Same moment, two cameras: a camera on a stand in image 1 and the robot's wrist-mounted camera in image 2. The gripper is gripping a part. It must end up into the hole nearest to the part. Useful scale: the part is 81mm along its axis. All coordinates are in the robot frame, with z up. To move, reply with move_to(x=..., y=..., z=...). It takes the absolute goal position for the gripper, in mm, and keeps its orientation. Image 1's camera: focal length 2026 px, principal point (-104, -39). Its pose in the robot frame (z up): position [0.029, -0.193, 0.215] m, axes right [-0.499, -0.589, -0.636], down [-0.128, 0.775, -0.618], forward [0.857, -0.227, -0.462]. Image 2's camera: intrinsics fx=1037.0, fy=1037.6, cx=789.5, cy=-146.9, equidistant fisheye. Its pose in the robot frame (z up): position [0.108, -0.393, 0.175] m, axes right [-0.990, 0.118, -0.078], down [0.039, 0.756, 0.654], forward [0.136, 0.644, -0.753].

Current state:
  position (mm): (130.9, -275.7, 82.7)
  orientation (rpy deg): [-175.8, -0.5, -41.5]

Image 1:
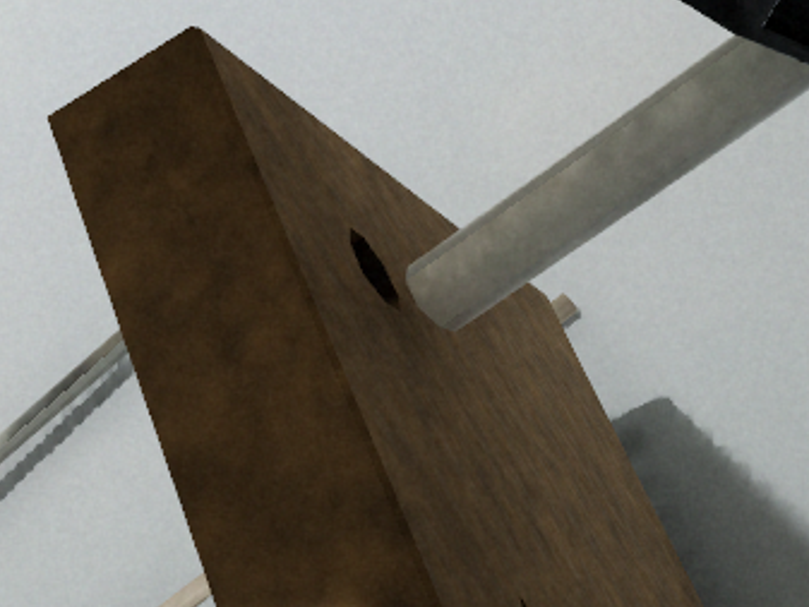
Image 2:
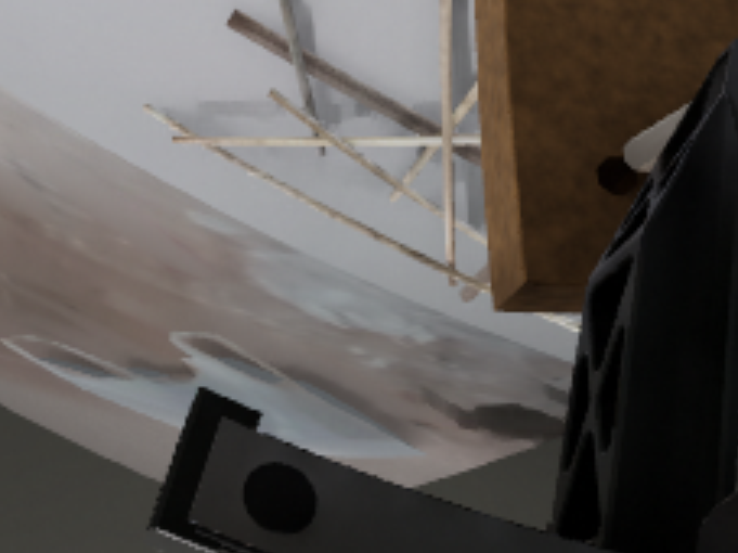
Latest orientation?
[-175.8, -0.5, -41.5]
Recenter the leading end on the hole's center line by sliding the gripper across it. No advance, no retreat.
move_to(x=132.8, y=-277.2, z=87.0)
